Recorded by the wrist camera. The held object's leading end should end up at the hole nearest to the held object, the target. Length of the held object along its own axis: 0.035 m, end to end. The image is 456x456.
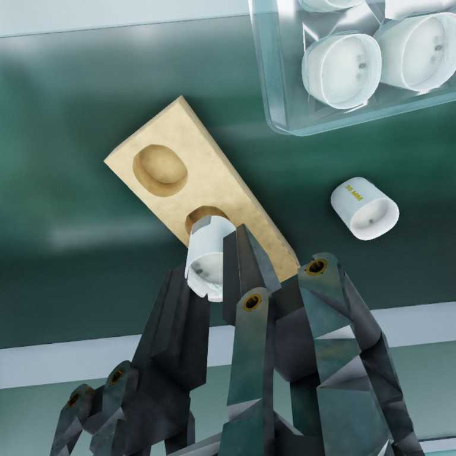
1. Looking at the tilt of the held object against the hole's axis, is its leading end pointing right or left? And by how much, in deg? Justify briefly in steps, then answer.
Leading end at (215, 237)
30 mm back along its center line: (216, 270)
If it were straight, that would be at (217, 271)
The difference has a component of 1.2 px left
At about 2.08 px/mm, that's 1.2 / 2.08 = 0.6 mm
Its back end leans asin(0.6 / 30) = 1° that way, so its leading end points right
Answer: Right, 1°
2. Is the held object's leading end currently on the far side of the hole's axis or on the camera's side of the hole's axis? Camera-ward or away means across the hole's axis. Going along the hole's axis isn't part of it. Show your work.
Leading end at (215, 237), hole at (208, 227)
Gap along the axis ≈ 22.0 mm
Pushed straight in, it lands at (214, 217)
Its miss has a component of 9.2 px towards the camera
Scale that way ≈ 1.35 px/mm
Offset = 9.2 / 1.35 = 6.8 mm
Answer: Camera's side
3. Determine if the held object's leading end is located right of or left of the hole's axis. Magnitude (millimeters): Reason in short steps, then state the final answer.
Leading end at (215, 237), hole at (208, 227)
Gap along the axis ≈ 22.0 mm
Pushed straight in, it lands at (214, 217)
Its miss has a component of 6.0 px right
Scale that way ≈ 1.57 px/mm
Offset = 6.0 / 1.57 = 3.8 mm
Answer: Right, 3.8 mm
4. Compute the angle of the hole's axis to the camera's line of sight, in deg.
31°
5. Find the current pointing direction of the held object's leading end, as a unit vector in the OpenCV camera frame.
[-0.05, -0.52, 0.86]
